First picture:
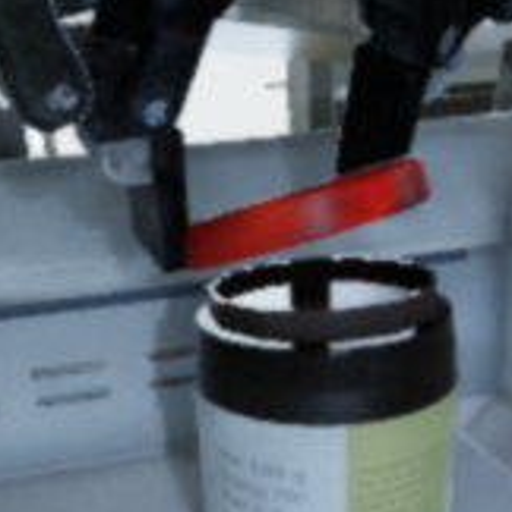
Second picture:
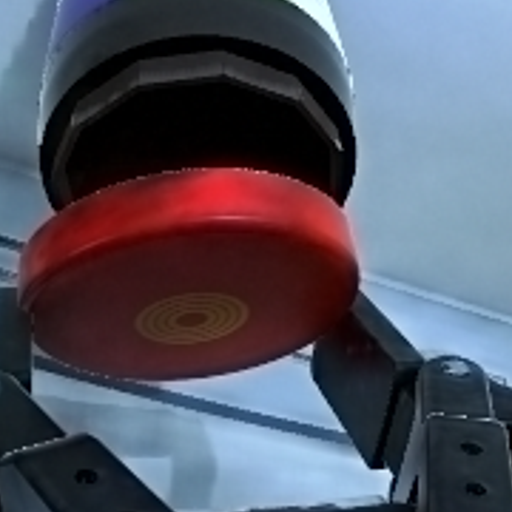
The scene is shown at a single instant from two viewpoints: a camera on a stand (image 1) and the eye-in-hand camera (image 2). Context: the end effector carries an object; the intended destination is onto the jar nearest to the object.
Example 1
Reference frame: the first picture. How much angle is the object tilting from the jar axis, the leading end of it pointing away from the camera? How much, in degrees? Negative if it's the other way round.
-5.4
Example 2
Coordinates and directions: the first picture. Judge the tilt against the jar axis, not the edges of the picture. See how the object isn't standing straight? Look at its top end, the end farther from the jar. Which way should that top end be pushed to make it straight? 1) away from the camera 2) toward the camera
2
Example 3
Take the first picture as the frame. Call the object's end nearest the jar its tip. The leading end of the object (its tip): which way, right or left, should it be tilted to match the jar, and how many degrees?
Left, 13.3°
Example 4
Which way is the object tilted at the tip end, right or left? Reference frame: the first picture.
Right
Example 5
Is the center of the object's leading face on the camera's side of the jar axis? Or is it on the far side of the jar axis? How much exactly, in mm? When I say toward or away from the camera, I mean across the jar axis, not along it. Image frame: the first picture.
8 mm to the far side
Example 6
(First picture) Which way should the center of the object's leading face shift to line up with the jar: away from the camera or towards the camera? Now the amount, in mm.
8 mm towards
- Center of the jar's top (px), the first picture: [319, 278]
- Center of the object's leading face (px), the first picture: [303, 234]
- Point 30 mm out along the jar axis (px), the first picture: [317, 153]
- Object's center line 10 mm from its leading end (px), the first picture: [293, 196]
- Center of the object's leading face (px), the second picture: [186, 267]
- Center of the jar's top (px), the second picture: [199, 199]
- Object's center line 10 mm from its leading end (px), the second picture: [191, 314]
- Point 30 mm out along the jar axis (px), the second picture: [199, 322]
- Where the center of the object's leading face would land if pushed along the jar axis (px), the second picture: [186, 230]
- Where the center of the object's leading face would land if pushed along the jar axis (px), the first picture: [304, 272]
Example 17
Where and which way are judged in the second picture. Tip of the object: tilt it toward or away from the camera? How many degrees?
Away, 12.9°
